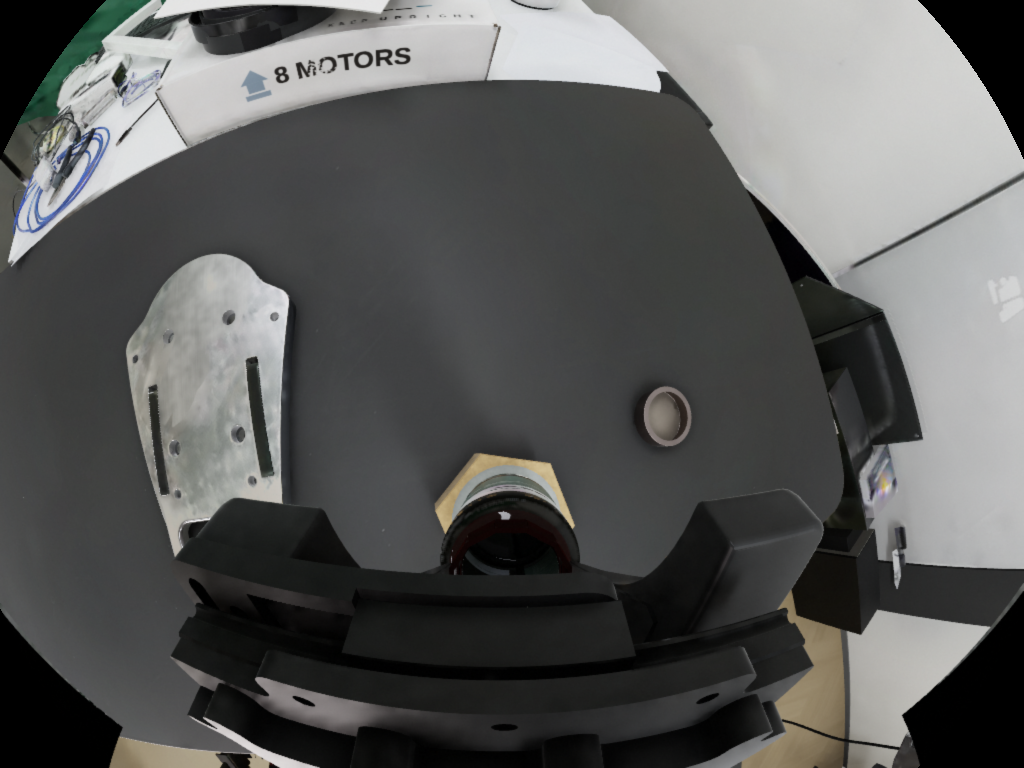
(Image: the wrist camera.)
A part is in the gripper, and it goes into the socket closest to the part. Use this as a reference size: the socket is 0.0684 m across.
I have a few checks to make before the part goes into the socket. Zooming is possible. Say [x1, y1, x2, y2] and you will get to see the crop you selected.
[380, 400, 640, 660]
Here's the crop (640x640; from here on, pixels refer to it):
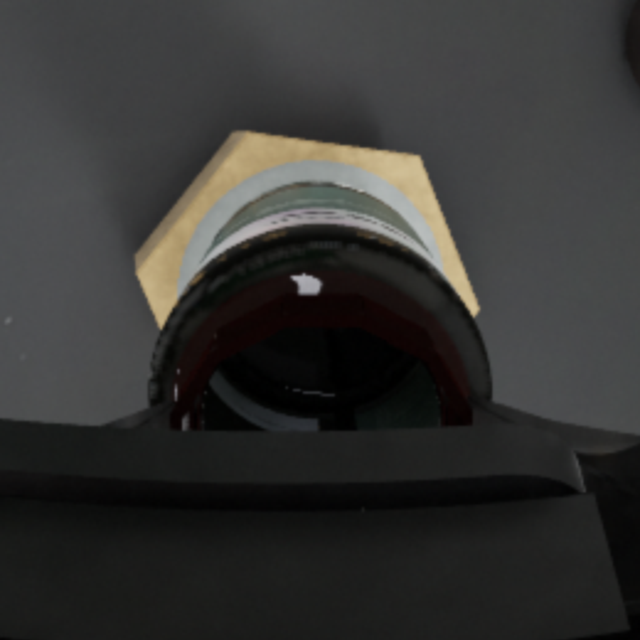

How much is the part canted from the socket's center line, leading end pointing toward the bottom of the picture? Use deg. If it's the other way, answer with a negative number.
-4

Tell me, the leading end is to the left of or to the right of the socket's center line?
Left

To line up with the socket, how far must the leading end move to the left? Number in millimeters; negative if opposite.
-3.7

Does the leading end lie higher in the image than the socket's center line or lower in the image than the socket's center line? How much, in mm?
Higher, 3.6 mm

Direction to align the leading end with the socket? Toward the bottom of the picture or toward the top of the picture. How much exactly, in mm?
Down, 3.6 mm

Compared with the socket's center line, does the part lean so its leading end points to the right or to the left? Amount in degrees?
Right, 11°

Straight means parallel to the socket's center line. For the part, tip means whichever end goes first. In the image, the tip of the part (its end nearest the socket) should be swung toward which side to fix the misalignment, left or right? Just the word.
left
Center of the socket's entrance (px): [314, 295]
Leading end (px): [317, 296]
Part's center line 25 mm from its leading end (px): [318, 319]
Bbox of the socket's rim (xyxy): [198, 181, 425, 405]
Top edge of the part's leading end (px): [317, 187]
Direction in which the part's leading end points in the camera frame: [-0.01, 0.12, 0.99]
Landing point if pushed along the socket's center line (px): [302, 283]
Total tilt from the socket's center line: 12°
